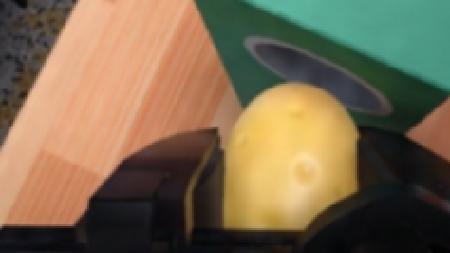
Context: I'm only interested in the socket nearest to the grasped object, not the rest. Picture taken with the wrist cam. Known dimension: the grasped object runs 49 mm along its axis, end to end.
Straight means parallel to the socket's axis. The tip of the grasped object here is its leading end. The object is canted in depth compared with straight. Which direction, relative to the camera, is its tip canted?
Away from the camera
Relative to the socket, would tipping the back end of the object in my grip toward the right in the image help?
No
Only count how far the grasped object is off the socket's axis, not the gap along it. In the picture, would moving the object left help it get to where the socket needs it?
No
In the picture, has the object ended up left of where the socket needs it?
Yes
